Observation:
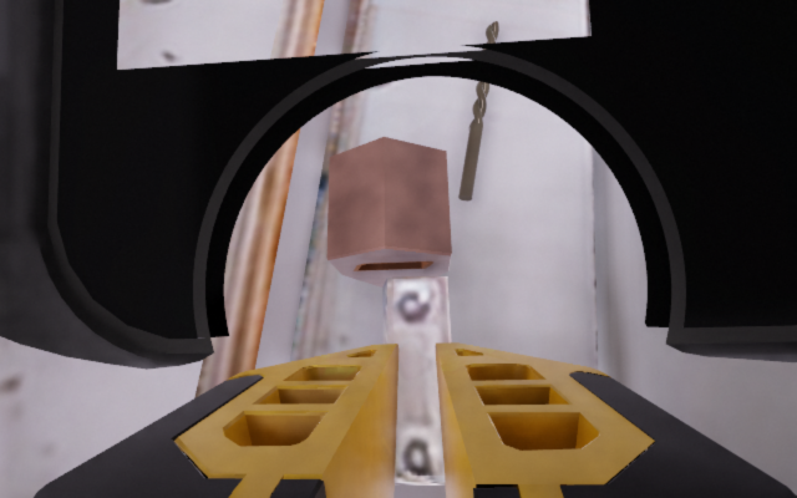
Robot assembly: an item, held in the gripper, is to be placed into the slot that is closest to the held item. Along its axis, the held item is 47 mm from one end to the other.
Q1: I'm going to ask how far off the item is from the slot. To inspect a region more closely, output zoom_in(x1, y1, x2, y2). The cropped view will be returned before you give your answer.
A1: zoom_in(290, 108, 680, 498)
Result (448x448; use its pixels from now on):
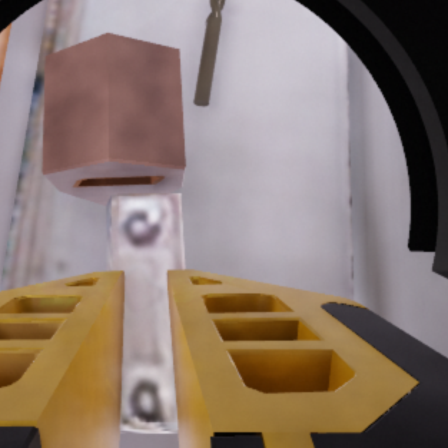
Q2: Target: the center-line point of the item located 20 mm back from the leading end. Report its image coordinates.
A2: [145, 288]
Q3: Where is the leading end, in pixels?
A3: [142, 195]
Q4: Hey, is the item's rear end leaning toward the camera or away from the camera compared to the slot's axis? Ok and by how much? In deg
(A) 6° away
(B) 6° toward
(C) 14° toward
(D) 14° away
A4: B
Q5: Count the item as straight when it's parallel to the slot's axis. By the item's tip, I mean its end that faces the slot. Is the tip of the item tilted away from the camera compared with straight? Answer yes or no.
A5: yes
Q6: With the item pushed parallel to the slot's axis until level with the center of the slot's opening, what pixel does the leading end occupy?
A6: [142, 181]
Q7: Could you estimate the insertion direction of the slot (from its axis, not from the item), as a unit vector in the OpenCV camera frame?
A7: [-0.02, -0.96, 0.27]
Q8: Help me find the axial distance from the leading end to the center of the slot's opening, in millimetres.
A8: 3
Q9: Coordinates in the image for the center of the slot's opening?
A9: [117, 181]
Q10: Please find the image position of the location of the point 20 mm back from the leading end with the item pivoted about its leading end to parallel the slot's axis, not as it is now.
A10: [145, 288]
